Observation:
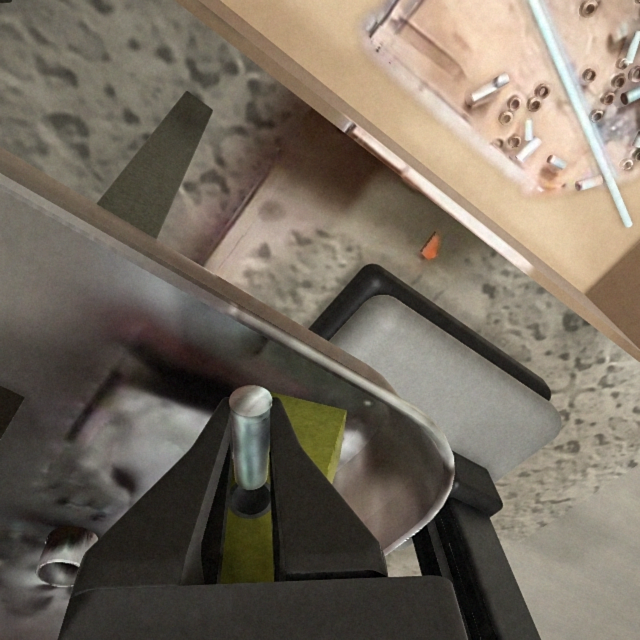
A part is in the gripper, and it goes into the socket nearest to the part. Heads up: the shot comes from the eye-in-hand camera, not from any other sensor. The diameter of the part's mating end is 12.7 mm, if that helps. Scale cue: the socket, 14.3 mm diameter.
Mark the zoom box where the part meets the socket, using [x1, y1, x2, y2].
[170, 380, 330, 540]
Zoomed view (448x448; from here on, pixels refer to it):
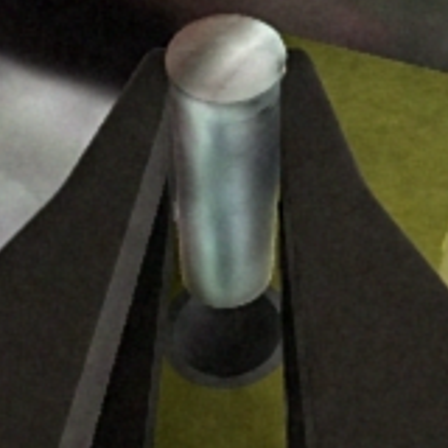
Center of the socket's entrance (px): (228, 329)
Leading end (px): (227, 270)
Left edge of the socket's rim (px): (173, 331)
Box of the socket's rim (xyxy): [173, 284, 282, 377]
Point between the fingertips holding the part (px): (229, 83)
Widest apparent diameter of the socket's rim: 109 px
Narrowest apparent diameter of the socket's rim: 91 px
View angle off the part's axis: 35°
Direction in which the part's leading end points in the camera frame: [-0.08, 0.79, 0.60]
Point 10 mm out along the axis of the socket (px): (228, 280)
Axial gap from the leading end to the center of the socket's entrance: 8 mm
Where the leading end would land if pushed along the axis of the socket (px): (227, 308)
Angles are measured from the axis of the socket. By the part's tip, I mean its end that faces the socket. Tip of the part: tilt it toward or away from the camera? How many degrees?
Toward, 4°
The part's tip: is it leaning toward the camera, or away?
away
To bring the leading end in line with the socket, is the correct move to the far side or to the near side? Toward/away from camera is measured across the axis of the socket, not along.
Near side
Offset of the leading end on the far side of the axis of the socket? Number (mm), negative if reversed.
3
